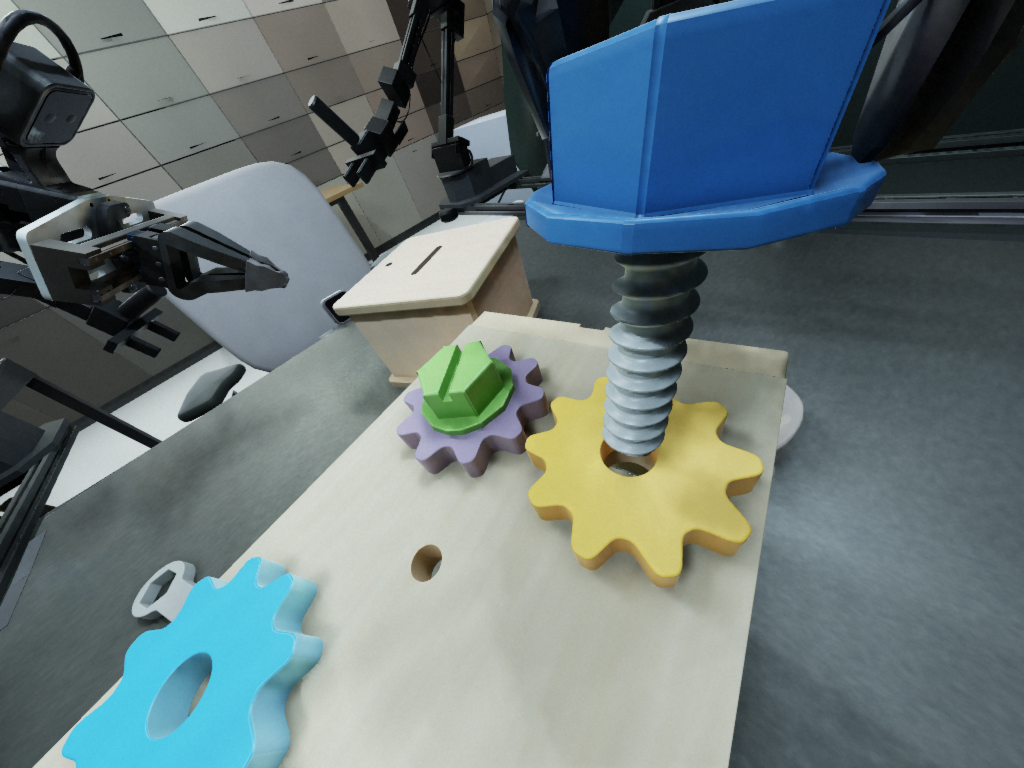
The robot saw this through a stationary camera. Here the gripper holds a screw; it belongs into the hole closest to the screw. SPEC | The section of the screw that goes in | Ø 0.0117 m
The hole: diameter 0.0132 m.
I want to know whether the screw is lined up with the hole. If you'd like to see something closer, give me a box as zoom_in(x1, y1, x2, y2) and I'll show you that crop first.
zoom_in(460, 180, 780, 500)
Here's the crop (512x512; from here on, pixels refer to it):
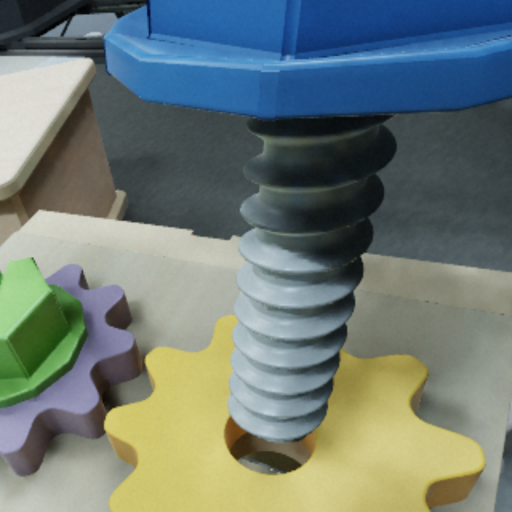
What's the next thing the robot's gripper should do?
Tilt the screw's back end 6 degrees to the left and 7 degrees nearer to the camera, pivoting on its bottom. Shift the screw 4.6 mm further from the camera. Then slide it straight in.
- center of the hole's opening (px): (268, 434)
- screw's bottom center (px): (271, 413)
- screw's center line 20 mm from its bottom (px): (290, 291)
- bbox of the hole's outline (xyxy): [224, 399, 315, 473]
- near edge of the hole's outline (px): (269, 474)
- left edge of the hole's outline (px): (224, 432)
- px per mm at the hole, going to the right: 6.8
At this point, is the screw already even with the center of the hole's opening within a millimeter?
no
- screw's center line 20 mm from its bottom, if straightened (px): (268, 305)
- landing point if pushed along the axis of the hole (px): (272, 461)
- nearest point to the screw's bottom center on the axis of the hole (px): (266, 384)
